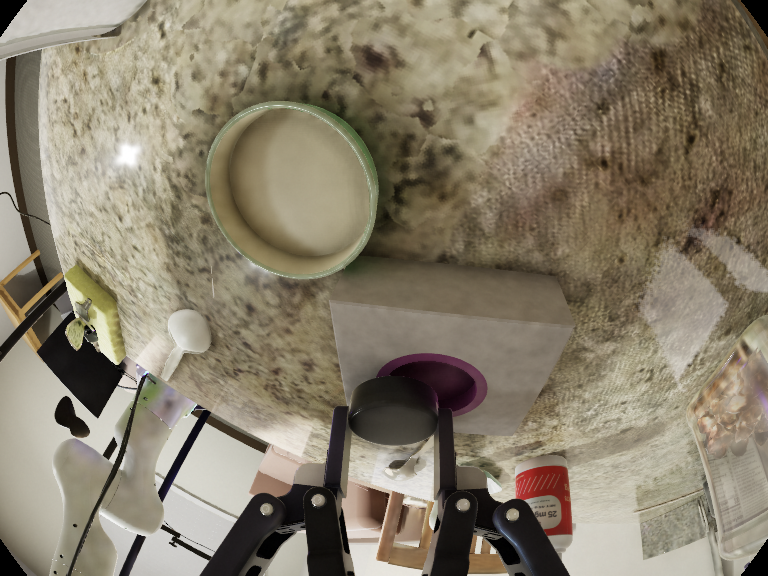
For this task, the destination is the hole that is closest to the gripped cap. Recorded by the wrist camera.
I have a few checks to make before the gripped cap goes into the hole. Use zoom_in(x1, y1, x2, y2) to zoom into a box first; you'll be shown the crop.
zoom_in(260, 276, 560, 576)
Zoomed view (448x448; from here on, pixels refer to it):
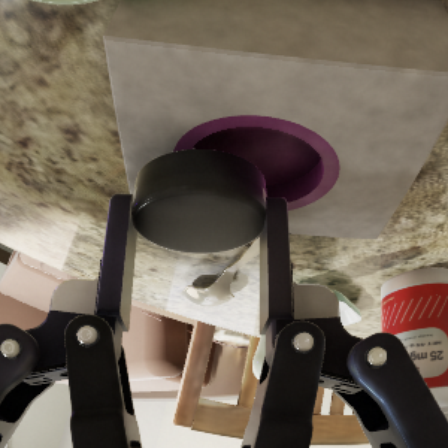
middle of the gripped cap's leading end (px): (200, 186)
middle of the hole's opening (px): (255, 170)
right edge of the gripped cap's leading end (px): (264, 188)
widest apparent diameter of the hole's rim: 136 px
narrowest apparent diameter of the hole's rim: 78 px
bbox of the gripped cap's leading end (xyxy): [135, 148, 265, 218]
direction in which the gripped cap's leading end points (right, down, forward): [0.04, -0.59, 0.81]
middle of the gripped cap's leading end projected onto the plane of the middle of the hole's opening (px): (202, 175)
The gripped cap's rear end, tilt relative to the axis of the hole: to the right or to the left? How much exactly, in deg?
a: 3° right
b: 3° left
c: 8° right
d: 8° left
c
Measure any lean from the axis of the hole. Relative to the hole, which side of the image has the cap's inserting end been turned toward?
Left
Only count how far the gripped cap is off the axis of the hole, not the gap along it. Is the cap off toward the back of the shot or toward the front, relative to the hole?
Toward the back
